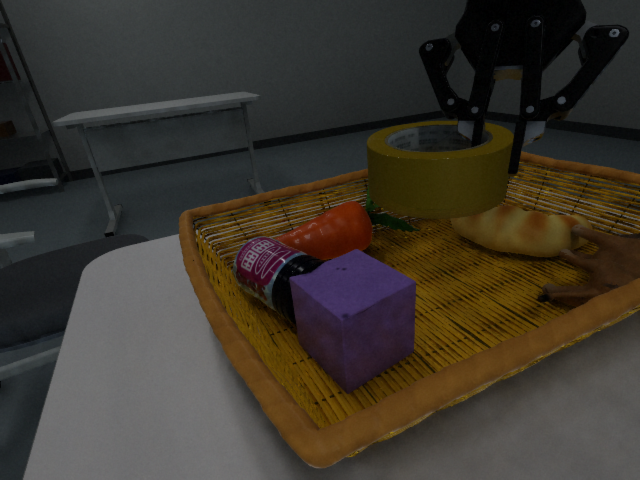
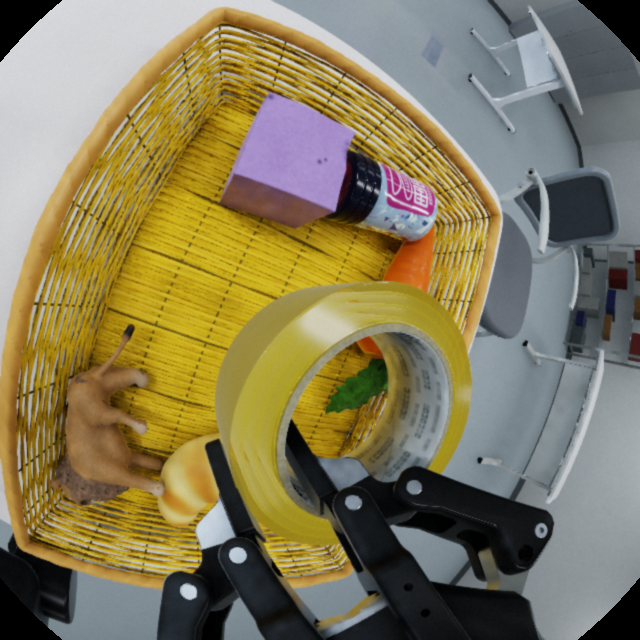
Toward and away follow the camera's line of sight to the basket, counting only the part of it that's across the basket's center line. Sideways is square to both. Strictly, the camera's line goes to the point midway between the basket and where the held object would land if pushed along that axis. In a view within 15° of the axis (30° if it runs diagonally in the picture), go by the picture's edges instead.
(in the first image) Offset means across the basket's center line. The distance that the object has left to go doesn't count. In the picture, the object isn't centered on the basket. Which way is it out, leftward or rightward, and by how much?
Leftward, 4.7 mm
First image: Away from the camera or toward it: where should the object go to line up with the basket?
Toward it
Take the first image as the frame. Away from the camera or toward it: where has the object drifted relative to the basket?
Away from it
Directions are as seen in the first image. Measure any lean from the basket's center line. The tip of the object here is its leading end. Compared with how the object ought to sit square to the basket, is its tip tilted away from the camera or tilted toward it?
Away from the camera
